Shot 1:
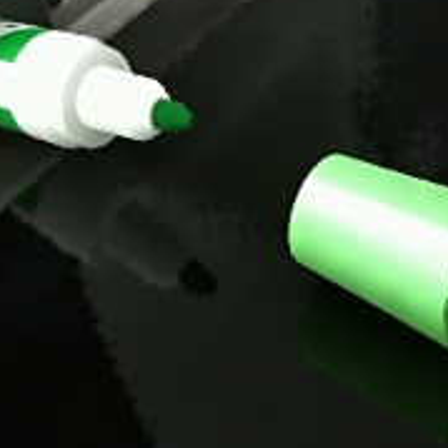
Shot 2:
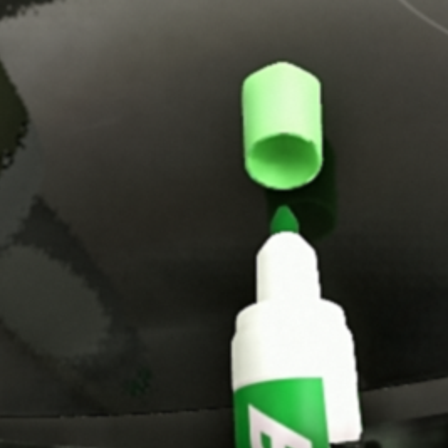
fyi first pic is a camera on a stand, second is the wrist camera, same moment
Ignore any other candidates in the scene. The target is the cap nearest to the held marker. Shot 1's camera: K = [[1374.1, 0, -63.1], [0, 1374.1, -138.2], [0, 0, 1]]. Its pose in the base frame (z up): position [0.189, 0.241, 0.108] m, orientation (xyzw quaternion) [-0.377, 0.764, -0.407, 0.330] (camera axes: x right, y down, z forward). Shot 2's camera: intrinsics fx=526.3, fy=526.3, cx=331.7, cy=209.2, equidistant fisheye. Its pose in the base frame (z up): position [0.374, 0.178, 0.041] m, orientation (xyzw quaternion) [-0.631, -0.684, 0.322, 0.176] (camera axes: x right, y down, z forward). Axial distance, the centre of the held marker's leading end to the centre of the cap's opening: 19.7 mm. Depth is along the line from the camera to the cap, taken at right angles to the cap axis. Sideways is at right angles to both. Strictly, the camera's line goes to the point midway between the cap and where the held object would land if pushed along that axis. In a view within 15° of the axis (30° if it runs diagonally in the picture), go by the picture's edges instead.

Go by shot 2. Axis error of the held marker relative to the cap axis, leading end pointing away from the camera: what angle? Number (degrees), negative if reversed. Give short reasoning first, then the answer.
If it were straight, the held marker would be seen about 47° from end-on
It's seen about 58° from end-on
Its rear end leans 58 - 47 = 11° away from the camera, so its leading end points towards the camera
Answer: -11

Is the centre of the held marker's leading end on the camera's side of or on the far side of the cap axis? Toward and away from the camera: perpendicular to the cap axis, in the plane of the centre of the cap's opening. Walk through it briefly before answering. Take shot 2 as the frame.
Shot 2: leading end at (283, 208), cap at (283, 162)
Shot 1: leading end at (192, 121), cap at (321, 208)
Let g be the gap along the axis, d the offset away from shot 2's camera, and s the offset to the right in shot 2
s ≈ -0.4 mm
In shot 2 it looks 7.5 mm out along the axis: 0.67 g + 0.75 d = 7.5
In shot 1 it looks 20.5 mm out along the axis: 0.9 g - 0.37 d + 0.21 s = 20.5
Solving: g = 19.7 mm, d = -7.6 mm
Answer: Camera's side
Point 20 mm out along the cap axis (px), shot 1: (201, 157)
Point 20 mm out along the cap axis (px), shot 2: (287, 238)
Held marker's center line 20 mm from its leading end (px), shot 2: (290, 323)
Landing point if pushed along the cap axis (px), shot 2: (280, 133)
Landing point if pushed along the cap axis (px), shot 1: (312, 171)

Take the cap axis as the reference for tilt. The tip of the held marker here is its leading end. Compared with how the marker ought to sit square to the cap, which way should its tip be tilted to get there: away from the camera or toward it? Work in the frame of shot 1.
Away from the camera

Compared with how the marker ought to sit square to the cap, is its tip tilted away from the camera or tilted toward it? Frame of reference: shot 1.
Toward it

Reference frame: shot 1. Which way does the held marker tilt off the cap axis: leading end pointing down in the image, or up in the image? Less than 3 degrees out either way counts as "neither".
Up

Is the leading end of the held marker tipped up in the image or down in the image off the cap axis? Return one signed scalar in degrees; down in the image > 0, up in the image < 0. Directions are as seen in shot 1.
-6
